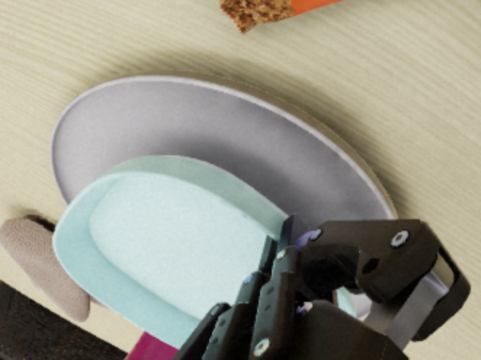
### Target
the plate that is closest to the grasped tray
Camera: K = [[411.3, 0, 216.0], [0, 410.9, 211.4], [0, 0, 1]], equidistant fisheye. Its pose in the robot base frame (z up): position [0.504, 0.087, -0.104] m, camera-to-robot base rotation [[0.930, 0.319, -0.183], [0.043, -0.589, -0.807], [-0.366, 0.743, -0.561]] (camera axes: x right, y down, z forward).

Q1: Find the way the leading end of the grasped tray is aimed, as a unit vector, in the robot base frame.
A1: [-0.05, -0.07, -1.00]
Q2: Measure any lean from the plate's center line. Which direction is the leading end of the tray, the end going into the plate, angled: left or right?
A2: left
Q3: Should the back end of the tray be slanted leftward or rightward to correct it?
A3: It should be slanted leftward.
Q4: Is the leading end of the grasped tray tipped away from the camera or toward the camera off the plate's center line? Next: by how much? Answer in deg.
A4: 5° away
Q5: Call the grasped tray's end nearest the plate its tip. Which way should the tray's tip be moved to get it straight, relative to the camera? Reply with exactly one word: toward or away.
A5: toward
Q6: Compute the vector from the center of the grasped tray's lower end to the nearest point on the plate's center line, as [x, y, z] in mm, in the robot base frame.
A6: [-4.7, -4.6, 0.0]
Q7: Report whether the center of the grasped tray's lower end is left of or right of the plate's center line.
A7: Right
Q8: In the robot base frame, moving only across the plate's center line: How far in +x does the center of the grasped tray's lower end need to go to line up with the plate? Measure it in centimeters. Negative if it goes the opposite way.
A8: -0.47
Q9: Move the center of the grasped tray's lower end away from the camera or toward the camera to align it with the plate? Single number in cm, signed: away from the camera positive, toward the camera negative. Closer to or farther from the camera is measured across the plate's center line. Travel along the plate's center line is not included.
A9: 0.55
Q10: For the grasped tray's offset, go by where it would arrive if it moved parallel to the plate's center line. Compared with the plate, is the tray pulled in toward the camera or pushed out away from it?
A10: Pulled in
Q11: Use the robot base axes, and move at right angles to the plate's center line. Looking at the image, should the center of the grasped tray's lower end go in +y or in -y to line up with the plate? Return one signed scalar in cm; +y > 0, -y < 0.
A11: -0.46
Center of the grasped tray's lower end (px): (205,258)
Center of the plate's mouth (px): (208,240)
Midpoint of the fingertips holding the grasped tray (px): (293,236)
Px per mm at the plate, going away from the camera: 0.7
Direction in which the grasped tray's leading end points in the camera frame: [0.32, -0.71, 0.62]
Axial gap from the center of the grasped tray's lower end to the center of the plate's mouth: 1.66 cm
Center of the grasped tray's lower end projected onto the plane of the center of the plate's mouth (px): (215,239)
